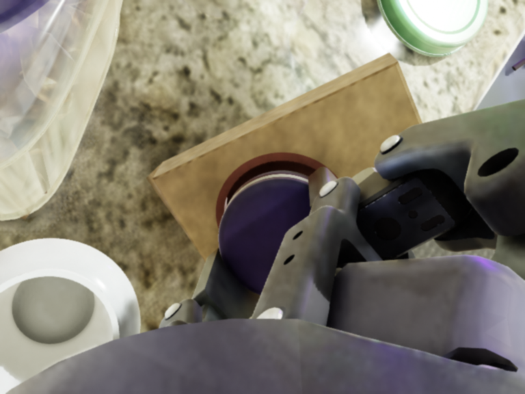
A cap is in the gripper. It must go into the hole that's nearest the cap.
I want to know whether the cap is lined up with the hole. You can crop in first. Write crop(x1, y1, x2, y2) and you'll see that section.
crop(170, 120, 380, 330)
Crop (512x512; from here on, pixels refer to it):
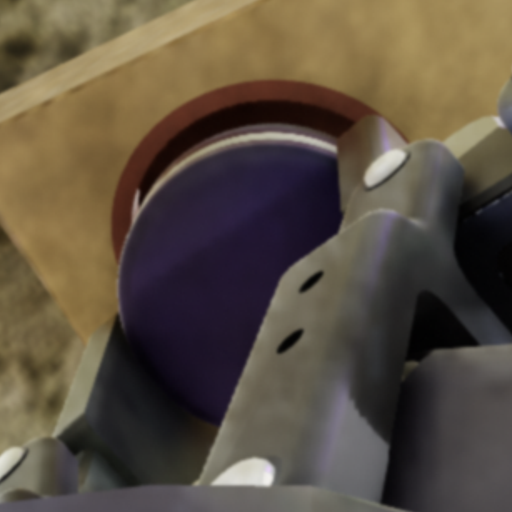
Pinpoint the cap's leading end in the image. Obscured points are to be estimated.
(273, 263)
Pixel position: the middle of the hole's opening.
(274, 234)
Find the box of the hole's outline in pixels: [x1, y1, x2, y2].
[131, 100, 419, 356]
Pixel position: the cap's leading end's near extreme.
(278, 122)
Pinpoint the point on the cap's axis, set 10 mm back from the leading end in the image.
(271, 287)
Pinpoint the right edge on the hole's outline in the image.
(419, 240)
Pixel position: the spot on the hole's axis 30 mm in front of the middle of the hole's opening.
(270, 343)
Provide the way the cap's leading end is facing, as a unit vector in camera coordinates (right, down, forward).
[0.06, -0.26, 0.96]
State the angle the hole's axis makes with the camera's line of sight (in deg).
27.0
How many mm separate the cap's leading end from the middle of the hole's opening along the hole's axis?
9.4 mm
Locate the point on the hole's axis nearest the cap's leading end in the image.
(273, 265)
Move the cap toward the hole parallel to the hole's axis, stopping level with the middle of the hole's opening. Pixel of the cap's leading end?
(274, 232)
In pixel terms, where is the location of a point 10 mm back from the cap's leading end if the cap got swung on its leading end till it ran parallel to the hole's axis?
(271, 299)
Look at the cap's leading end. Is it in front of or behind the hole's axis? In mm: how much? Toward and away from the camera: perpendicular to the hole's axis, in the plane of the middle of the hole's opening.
0.3 mm in front
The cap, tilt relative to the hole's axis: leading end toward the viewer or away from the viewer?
away
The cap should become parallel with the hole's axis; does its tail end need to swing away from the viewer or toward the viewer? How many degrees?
9.9° away
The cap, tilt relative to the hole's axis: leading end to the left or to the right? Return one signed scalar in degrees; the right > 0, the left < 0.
+0.6
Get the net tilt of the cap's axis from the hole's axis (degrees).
10.0
